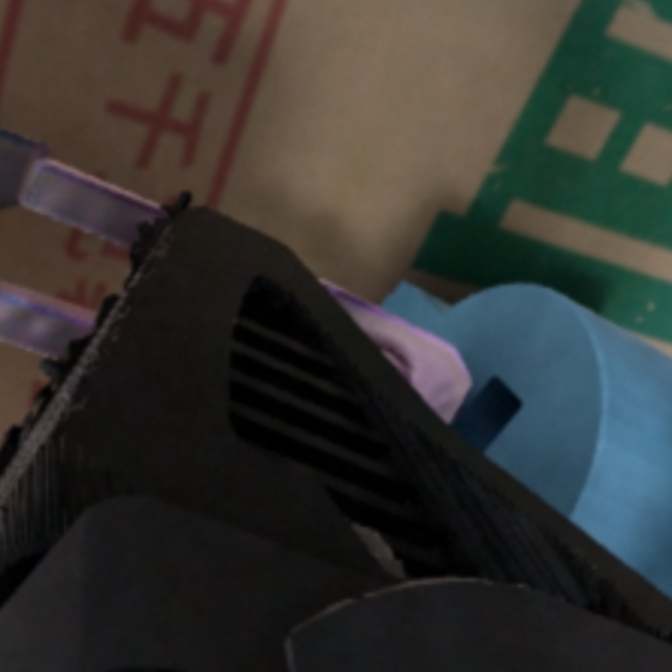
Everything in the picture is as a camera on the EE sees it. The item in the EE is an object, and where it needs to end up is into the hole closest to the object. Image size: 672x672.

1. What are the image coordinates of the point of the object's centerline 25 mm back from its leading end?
(305, 352)
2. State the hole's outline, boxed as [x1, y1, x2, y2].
[414, 376, 521, 502]
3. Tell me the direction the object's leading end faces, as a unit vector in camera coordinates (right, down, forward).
[0.81, 0.33, 0.49]
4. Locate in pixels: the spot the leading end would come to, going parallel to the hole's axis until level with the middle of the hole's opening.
(461, 411)
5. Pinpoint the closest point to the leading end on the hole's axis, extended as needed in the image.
(446, 430)
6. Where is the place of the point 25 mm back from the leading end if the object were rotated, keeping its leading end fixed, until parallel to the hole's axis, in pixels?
(303, 336)
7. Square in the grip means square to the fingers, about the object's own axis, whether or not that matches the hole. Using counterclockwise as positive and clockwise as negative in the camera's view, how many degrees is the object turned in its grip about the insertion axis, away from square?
+20°
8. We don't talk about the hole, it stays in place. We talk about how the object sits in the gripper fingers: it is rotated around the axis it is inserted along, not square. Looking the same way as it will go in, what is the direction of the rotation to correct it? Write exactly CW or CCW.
CW
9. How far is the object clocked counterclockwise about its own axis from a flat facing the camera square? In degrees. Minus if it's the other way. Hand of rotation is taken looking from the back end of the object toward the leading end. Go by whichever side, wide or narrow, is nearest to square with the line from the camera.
-15
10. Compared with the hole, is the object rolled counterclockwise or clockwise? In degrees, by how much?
counterclockwise, 11°
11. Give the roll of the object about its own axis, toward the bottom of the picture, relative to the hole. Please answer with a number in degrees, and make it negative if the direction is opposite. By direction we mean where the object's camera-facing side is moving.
-11
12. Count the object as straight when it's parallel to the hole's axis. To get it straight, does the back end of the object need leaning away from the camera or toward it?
Away from the camera
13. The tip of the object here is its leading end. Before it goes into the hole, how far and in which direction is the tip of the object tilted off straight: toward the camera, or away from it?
5° away from the camera
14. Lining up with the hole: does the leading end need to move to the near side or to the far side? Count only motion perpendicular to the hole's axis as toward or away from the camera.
near side
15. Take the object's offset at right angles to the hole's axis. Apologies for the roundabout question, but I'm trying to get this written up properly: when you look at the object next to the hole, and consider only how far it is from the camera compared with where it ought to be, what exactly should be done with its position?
Move it closer to the camera
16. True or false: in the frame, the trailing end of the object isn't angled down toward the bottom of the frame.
False
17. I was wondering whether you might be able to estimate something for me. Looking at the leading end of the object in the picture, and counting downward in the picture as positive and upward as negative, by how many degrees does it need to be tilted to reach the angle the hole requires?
+4°
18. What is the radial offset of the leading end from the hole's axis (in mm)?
4.9 mm
